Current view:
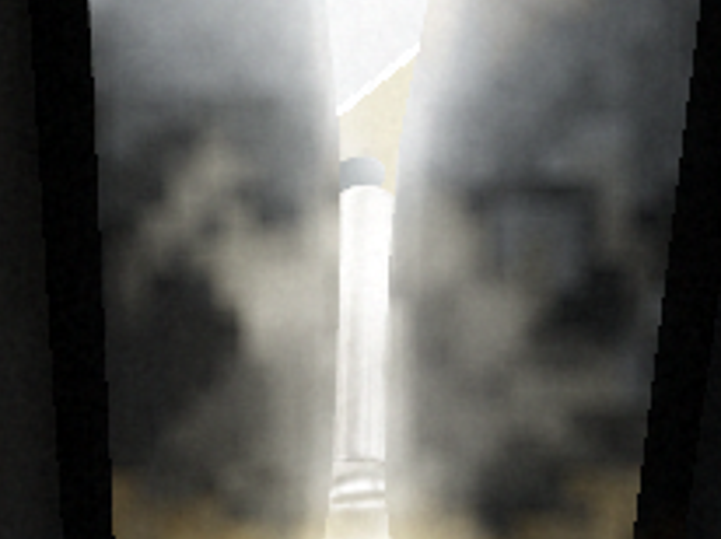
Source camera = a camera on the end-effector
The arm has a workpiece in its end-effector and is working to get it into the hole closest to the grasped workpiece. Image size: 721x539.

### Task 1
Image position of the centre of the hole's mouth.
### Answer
[345, 187]
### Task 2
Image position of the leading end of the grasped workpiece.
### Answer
[365, 202]
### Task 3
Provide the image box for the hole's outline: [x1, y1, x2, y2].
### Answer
[306, 156, 384, 217]
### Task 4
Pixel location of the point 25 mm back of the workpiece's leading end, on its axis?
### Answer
[357, 489]
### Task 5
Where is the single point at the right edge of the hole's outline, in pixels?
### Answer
[383, 164]
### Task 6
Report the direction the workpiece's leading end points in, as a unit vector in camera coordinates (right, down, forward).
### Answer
[0.02, -0.82, 0.57]
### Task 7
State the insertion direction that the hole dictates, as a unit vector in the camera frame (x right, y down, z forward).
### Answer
[-0.43, -0.74, 0.52]
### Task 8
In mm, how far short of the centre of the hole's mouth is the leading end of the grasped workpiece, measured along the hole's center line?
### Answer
2.0 mm
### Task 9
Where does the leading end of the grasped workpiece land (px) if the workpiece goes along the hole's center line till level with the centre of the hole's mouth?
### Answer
[355, 184]
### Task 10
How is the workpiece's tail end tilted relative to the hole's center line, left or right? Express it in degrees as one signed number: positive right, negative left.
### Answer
-25
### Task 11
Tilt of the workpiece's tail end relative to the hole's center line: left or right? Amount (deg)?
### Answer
Left, 25 degrees
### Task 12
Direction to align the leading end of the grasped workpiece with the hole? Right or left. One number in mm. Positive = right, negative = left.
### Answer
-0.8
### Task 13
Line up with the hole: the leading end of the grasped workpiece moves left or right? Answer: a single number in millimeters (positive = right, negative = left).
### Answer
-0.8
